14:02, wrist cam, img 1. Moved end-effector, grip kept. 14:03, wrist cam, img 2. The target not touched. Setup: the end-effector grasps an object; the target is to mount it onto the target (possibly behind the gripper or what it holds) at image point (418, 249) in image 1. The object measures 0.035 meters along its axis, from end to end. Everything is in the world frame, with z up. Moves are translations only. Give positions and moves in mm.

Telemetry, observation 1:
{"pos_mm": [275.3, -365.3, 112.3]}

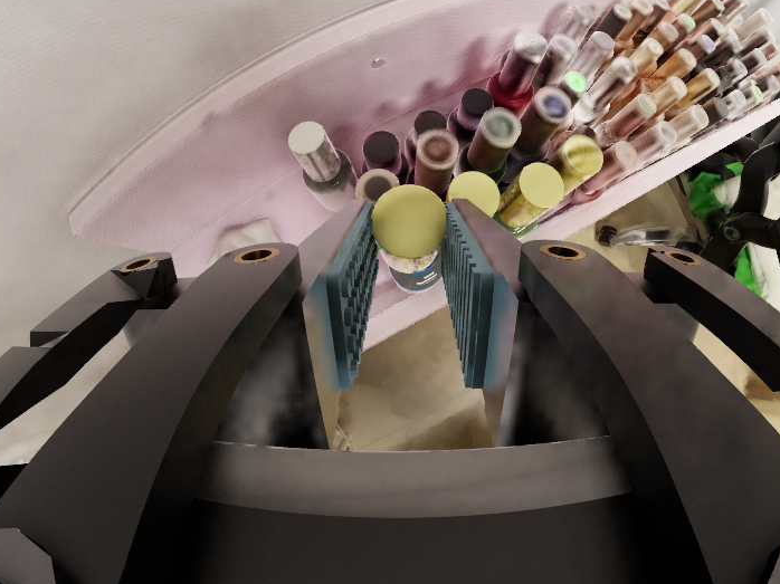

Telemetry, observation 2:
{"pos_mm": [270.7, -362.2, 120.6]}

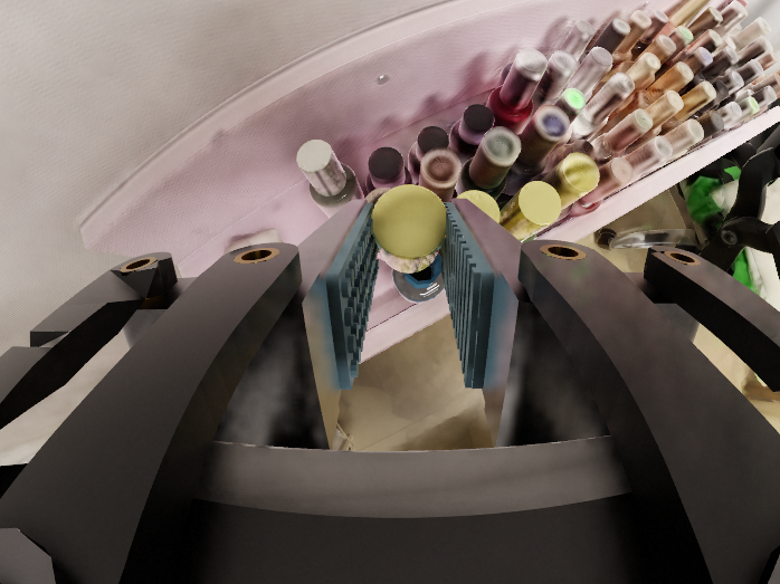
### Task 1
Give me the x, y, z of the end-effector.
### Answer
[270.7, -362.2, 120.6]

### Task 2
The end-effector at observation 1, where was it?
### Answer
[275.3, -365.3, 112.3]

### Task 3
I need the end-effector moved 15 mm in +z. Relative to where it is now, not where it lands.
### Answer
[0.0, 0.0, 15.0]
